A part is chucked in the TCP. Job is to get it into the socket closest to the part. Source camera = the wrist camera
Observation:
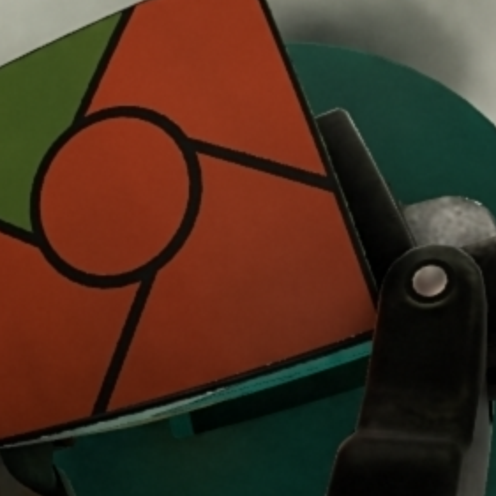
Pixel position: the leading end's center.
x=219, y=265
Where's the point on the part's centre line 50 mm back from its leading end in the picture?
x=132, y=208
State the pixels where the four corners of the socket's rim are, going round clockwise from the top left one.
x=123, y=200, x=354, y=135, x=444, y=359, x=173, y=439
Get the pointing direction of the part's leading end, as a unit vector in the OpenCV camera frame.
[0.23, 0.26, 0.94]
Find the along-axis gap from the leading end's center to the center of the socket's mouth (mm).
10.7 mm
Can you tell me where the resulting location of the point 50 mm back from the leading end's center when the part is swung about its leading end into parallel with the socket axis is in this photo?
x=172, y=141
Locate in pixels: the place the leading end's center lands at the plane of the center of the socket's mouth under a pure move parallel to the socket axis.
x=226, y=282
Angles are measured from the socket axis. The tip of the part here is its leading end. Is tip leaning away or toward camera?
away
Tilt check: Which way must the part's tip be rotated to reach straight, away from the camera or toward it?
The tip must be rotated 10° toward the camera.
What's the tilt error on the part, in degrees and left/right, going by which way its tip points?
9° right
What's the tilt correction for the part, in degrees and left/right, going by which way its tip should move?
9° left
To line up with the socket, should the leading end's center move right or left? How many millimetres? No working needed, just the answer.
Right, 11.0 mm
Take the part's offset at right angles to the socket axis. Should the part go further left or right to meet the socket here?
right
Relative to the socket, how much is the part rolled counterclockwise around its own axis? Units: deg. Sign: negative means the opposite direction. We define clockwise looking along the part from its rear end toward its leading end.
0
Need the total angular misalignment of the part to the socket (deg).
14°
